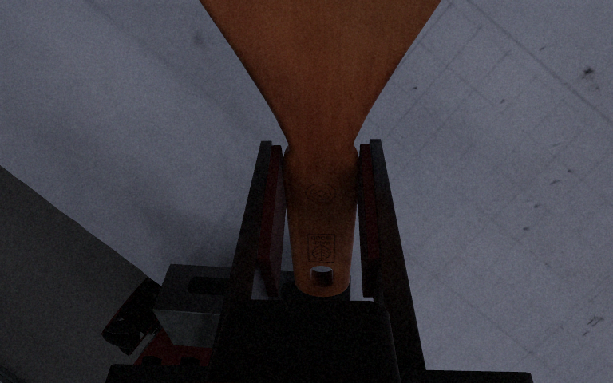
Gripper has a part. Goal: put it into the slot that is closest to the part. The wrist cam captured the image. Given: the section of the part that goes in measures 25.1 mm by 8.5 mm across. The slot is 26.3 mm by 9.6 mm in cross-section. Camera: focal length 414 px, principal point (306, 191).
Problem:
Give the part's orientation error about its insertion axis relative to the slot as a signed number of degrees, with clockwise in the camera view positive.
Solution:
-2.7°
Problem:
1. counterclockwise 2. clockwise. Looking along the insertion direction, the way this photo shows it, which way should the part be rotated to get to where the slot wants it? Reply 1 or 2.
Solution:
2
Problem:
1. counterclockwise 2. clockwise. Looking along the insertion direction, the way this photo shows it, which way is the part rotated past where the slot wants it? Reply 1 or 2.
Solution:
1
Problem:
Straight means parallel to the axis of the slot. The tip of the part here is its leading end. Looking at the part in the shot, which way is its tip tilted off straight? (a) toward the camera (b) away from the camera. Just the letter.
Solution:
b
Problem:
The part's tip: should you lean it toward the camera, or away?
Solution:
toward
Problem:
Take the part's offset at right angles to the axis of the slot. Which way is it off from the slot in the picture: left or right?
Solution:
Right
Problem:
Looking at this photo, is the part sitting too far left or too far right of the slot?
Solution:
It's sitting too far right.
